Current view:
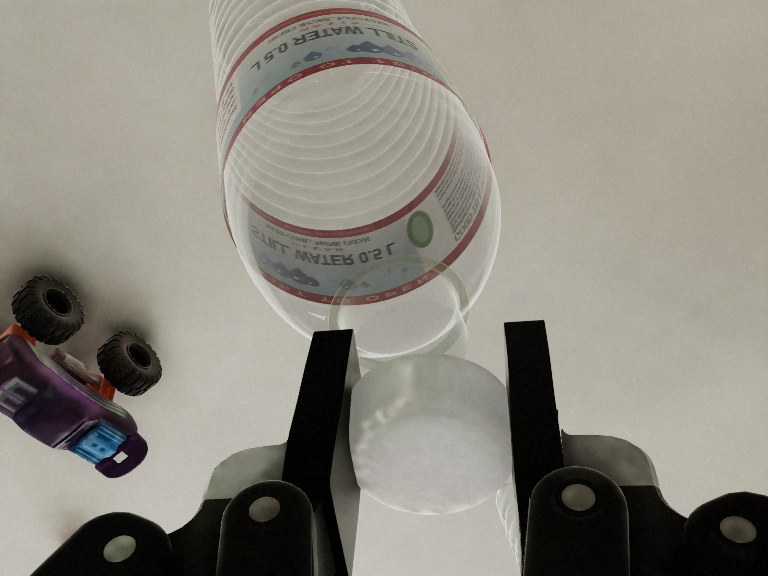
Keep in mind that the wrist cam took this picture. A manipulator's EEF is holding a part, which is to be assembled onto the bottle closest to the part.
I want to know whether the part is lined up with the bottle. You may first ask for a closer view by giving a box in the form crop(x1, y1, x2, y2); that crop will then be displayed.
crop(270, 240, 560, 530)
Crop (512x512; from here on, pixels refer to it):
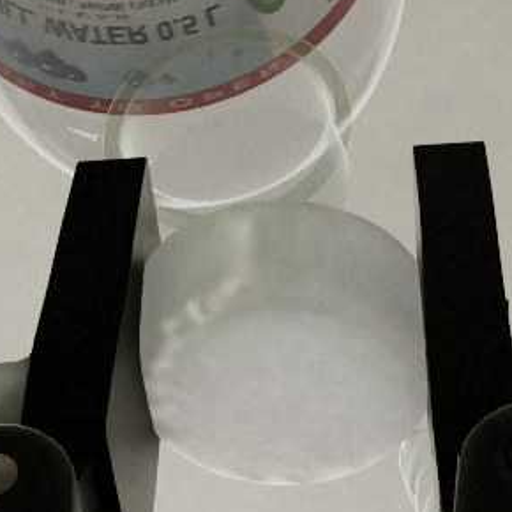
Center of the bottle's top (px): (246, 192)
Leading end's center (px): (282, 305)
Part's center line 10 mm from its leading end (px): (281, 384)
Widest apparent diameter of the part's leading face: 294 px
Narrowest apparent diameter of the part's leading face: 206 px
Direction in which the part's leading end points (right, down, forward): [0.05, -0.62, 0.78]
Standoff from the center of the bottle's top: 17.1 mm
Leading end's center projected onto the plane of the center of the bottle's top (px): (247, 195)
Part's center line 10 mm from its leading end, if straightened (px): (304, 378)
